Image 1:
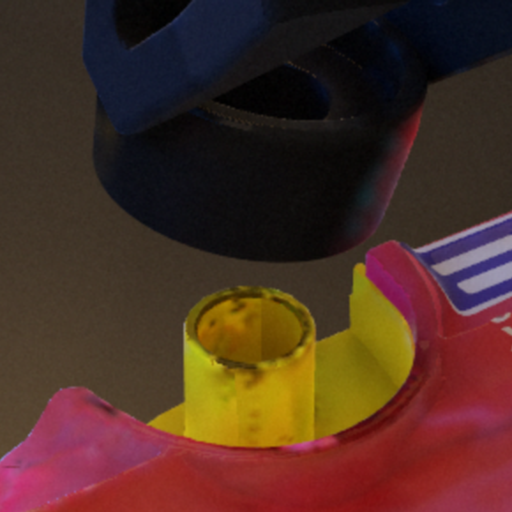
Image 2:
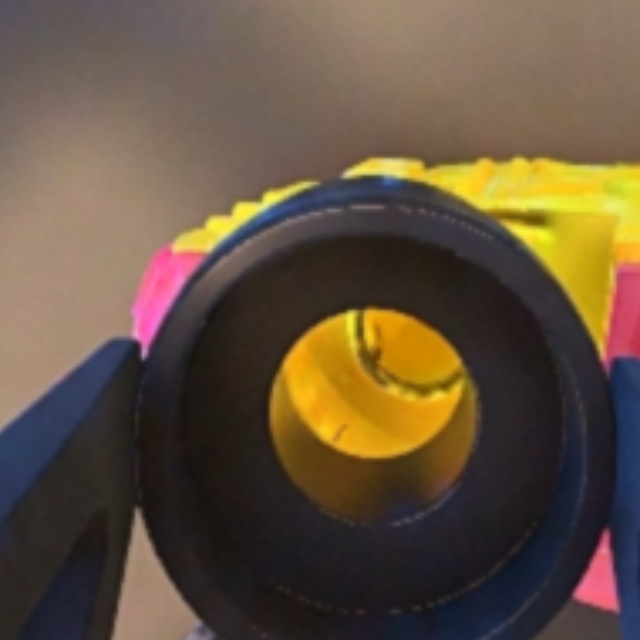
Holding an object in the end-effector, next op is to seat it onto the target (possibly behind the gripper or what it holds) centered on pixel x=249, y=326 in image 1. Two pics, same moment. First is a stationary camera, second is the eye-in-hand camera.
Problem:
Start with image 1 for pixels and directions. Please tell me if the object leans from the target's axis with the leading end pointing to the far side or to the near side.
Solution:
near side

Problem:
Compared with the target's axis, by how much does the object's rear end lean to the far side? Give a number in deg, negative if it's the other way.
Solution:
+6

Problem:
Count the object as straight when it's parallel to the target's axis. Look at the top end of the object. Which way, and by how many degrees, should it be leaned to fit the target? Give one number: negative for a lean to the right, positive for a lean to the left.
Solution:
+11°

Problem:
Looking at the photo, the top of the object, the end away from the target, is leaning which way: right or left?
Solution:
right

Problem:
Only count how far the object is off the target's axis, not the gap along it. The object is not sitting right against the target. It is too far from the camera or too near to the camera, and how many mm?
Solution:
Too far from the camera, by 2.8 mm.

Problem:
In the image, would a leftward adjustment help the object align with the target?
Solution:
No

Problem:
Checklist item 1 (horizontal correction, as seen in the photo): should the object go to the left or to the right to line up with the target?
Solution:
Right

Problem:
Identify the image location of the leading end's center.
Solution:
(238, 179)

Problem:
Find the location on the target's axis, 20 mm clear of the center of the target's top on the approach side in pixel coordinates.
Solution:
(249, 224)

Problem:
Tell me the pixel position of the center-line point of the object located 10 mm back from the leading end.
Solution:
(251, 122)

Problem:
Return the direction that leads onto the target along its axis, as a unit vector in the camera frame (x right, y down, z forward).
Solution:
[0.05, 0.76, 0.65]

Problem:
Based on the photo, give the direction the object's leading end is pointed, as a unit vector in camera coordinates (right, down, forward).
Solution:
[-0.16, 0.81, 0.56]

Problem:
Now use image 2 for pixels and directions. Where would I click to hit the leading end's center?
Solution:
(374, 363)

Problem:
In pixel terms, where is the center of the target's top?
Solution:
(415, 329)

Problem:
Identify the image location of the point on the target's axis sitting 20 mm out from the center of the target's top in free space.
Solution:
(384, 374)

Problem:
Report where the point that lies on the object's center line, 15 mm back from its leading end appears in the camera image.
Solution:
(372, 414)

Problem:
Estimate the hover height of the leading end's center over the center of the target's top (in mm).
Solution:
26.2

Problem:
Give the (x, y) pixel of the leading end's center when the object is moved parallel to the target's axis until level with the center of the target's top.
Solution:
(416, 305)

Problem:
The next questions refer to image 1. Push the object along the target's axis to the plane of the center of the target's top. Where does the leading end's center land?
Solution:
(238, 314)
